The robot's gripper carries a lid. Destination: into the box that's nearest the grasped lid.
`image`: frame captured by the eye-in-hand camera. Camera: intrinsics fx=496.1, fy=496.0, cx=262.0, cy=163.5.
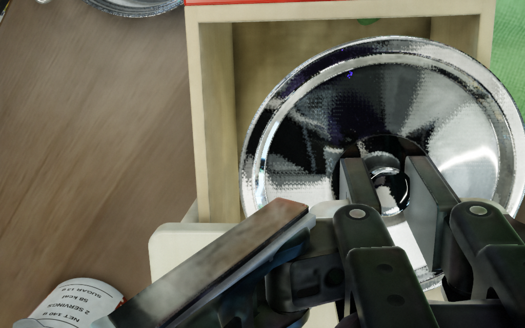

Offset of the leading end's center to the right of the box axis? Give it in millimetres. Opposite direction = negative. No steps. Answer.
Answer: 15.3

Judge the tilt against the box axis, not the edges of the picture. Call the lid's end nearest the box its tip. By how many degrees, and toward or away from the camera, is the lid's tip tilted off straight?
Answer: 6.2 degrees, toward the camera.

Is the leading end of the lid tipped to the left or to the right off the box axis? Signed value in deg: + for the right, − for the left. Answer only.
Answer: -2.0
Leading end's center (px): (379, 178)
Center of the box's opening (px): (333, 165)
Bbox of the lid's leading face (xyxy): [258, 56, 504, 280]
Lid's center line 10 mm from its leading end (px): (385, 190)
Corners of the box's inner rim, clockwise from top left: (197, 21), (481, 13), (455, 294), (214, 287)
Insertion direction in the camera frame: [0.10, -0.28, 0.95]
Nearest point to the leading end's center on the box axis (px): (335, 183)
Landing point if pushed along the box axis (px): (372, 160)
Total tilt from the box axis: 6.6°
